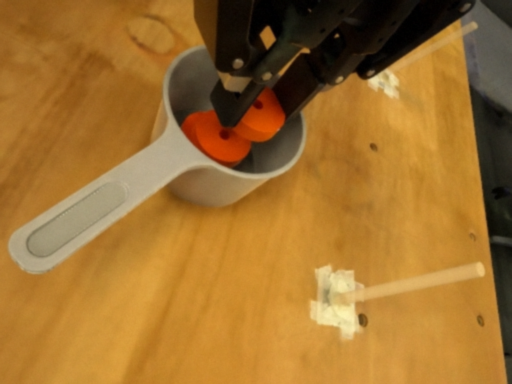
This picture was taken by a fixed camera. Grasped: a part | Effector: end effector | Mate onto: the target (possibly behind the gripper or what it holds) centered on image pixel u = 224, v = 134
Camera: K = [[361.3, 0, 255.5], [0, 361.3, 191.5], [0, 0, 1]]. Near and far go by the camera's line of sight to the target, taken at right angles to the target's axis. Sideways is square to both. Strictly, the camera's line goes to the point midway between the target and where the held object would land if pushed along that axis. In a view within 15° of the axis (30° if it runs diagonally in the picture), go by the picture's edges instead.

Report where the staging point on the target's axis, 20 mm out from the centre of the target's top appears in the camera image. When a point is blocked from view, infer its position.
[238, 116]
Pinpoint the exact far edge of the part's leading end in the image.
[261, 98]
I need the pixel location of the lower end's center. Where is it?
[249, 115]
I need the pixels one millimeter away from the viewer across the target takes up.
1.3
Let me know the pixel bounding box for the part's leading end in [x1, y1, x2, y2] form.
[219, 89, 276, 141]
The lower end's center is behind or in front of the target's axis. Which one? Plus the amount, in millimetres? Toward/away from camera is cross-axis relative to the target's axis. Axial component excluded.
4.4 mm behind
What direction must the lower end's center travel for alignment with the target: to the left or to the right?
left
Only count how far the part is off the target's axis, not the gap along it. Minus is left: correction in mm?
-4.4 mm
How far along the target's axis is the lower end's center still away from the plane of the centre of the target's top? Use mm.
22.0 mm
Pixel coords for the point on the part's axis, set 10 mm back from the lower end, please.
[257, 104]
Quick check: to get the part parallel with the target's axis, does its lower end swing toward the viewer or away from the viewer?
away
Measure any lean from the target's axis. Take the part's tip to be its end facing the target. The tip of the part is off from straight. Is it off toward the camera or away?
toward
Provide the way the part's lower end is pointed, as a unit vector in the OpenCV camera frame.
[-0.47, 0.44, 0.76]
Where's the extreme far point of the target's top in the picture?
[238, 117]
